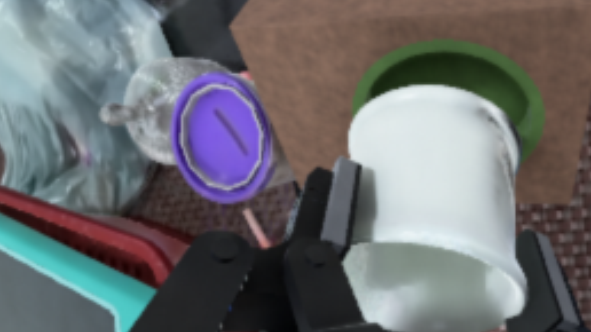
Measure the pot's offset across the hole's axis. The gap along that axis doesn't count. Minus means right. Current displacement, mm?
3.3 mm

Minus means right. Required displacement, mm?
-3.3 mm

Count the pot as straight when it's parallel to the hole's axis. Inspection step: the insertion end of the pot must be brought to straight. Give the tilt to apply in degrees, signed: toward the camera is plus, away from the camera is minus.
-4°
